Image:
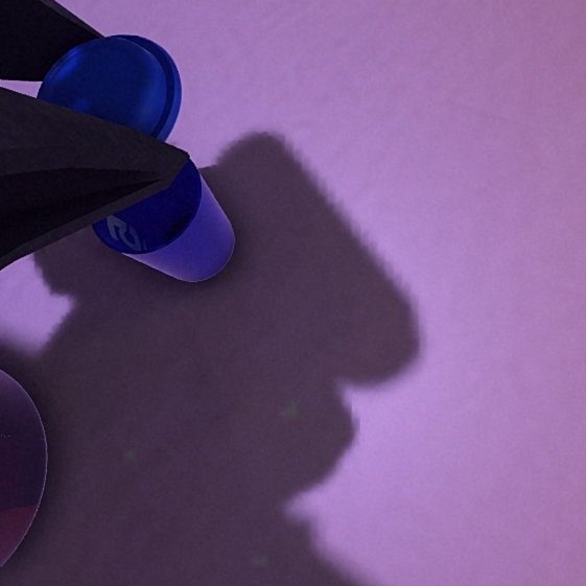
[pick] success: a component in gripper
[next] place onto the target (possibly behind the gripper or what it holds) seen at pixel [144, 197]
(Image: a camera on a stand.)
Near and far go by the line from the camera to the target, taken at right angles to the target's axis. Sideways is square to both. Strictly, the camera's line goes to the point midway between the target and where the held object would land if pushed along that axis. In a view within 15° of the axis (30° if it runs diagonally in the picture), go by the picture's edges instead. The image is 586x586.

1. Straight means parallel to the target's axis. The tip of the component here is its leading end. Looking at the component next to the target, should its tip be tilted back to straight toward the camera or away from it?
Its tip should be tilted back away from the camera.
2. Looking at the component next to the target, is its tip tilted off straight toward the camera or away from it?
Its tip is tilted off toward the camera.
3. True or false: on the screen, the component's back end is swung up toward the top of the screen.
False
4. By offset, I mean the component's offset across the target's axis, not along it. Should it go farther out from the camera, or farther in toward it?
Farther in toward the camera, 10.9 mm.
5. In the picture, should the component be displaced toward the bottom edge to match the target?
Yes
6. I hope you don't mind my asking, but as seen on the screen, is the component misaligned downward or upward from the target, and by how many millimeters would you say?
Upward, 9.2 mm
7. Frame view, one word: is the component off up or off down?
up
